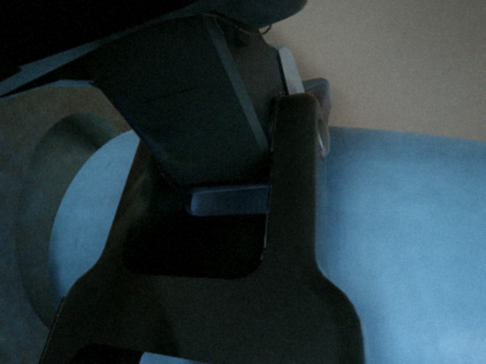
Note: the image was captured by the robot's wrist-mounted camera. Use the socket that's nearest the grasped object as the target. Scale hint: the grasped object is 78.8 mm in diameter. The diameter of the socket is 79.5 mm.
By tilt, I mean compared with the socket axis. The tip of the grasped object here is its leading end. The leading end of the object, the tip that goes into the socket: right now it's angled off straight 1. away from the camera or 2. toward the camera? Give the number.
1
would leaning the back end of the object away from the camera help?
yes
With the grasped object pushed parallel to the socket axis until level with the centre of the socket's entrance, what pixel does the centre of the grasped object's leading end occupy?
(101, 240)
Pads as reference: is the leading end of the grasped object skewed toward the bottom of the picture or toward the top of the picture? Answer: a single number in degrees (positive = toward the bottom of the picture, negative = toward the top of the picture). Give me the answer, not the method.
-3.5
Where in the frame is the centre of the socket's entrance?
(104, 221)
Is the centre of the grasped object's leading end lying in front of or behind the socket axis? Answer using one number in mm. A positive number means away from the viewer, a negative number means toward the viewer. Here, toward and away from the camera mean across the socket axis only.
-1.7
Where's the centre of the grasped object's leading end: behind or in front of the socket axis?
in front
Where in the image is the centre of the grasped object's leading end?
(163, 238)
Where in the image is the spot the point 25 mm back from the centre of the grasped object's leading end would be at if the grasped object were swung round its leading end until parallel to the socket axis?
(233, 235)
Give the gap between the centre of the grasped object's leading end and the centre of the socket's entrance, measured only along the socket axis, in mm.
23.5
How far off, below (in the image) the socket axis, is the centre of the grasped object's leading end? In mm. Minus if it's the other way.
6.9
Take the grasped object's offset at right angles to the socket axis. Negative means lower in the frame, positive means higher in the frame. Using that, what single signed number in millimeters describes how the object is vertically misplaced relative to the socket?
-6.9 mm
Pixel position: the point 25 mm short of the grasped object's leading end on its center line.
(221, 248)
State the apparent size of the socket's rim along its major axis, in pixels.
229
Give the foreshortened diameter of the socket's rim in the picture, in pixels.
133
